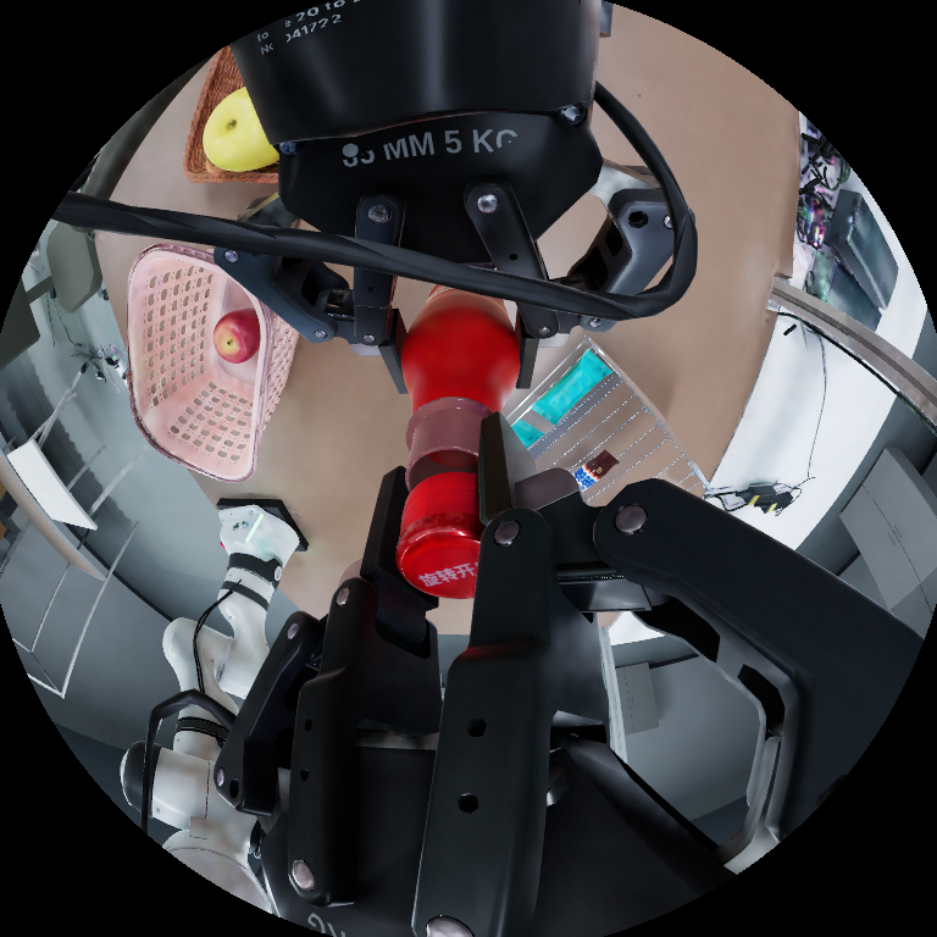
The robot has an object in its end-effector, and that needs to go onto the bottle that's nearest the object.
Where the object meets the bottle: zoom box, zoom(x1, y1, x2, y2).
zoom(370, 390, 610, 630)
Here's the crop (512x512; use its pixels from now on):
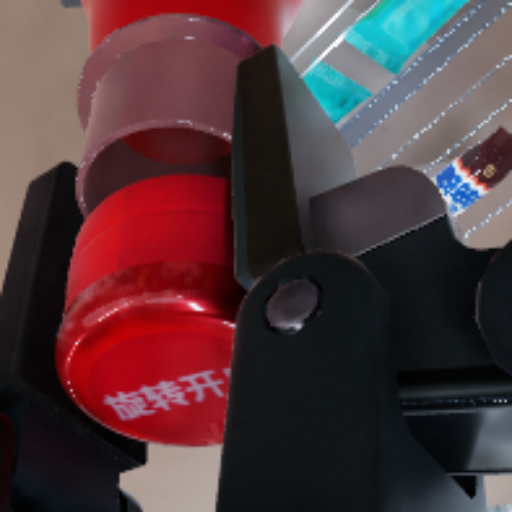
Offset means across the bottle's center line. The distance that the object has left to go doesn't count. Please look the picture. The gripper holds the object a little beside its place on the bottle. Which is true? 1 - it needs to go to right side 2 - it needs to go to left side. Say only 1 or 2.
2
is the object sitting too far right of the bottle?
yes
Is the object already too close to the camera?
No
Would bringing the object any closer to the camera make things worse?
No
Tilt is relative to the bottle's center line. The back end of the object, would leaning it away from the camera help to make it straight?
Yes
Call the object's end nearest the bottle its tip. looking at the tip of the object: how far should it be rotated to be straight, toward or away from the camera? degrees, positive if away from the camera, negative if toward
-5°
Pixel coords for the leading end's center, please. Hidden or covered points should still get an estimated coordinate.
[189, 261]
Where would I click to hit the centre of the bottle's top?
[174, 199]
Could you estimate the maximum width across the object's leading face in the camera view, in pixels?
228
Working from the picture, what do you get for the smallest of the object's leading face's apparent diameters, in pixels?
162
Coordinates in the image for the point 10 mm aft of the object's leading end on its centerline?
[186, 324]
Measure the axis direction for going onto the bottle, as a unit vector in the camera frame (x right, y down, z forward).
[0.02, -0.67, 0.74]
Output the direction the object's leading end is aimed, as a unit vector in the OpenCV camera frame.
[0.01, -0.61, 0.79]
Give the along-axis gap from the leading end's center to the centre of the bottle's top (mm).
3
